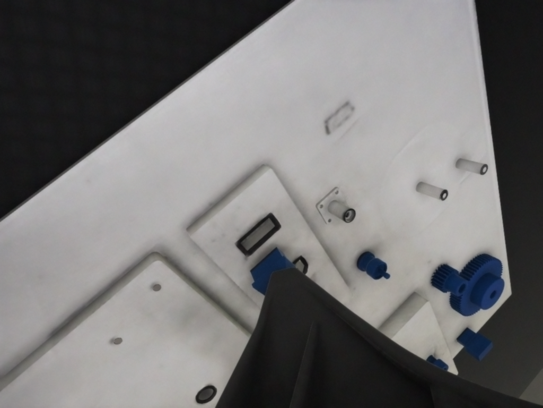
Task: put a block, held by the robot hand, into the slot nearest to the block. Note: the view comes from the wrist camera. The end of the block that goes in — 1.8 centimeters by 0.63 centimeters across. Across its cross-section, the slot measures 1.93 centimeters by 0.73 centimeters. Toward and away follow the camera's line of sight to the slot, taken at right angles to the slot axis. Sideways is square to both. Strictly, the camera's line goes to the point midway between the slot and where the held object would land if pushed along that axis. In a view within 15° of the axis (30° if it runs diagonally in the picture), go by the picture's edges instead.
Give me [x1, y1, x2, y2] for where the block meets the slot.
[200, 200, 310, 310]
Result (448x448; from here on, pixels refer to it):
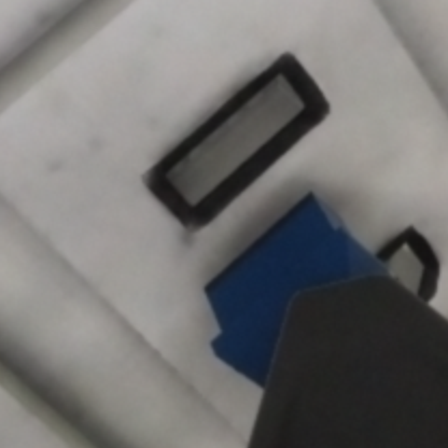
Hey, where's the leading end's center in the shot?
(272, 252)
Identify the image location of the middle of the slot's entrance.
(237, 141)
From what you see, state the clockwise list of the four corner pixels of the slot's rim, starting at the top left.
(163, 175), (281, 71), (308, 109), (194, 211)
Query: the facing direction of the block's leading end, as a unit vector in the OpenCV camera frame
[-0.31, -0.44, 0.84]
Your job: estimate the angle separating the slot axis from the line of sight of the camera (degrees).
37
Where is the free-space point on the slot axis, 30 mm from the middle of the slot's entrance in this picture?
(359, 259)
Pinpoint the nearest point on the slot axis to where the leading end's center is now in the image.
(264, 167)
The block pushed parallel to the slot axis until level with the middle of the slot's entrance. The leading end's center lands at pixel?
(246, 224)
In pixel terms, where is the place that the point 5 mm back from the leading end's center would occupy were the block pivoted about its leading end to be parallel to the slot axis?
(291, 272)
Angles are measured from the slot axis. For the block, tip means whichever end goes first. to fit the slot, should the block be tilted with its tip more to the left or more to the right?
left
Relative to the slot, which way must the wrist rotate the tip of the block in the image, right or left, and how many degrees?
Left, 10 degrees
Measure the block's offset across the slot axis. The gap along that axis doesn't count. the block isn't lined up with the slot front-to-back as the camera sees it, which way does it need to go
forward, toward the camera
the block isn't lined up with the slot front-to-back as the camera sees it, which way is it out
back, away from the camera
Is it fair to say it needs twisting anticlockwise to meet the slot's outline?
No
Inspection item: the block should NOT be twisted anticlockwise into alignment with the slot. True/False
True
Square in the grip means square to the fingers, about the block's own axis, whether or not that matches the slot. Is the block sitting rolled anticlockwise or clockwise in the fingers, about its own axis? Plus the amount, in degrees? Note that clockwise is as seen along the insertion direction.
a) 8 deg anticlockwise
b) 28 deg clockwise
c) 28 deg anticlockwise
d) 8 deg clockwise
a
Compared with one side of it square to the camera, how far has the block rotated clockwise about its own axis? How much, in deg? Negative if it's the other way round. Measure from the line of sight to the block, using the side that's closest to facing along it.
-19
